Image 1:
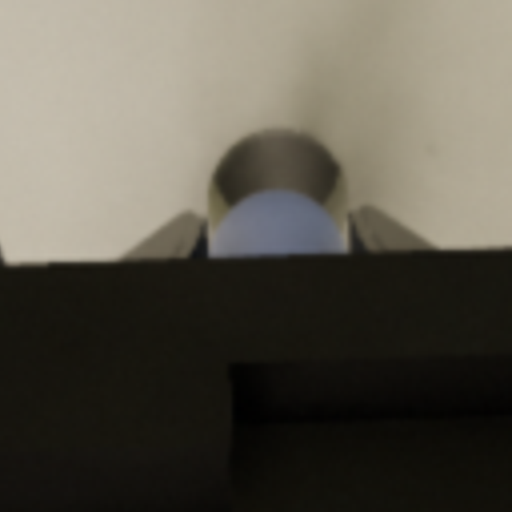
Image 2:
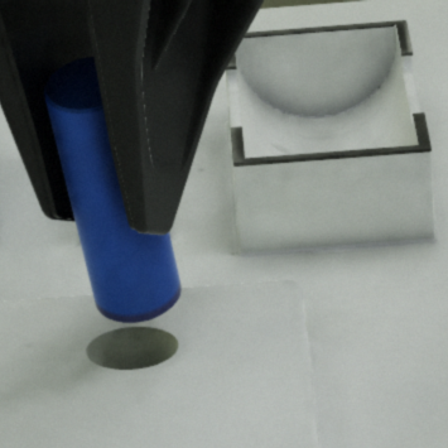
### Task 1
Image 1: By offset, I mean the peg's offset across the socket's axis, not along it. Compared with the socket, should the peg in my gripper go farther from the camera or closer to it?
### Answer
It should go closer to the camera.
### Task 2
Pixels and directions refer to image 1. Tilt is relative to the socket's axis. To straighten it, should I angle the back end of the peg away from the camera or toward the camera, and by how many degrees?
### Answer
Away from the camera, 14 degrees
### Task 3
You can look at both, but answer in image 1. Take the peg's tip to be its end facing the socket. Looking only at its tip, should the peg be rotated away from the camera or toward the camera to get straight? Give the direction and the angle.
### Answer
Toward the camera, 14°
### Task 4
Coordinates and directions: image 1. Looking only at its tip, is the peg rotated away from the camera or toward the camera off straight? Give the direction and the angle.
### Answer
Away from the camera, 14°
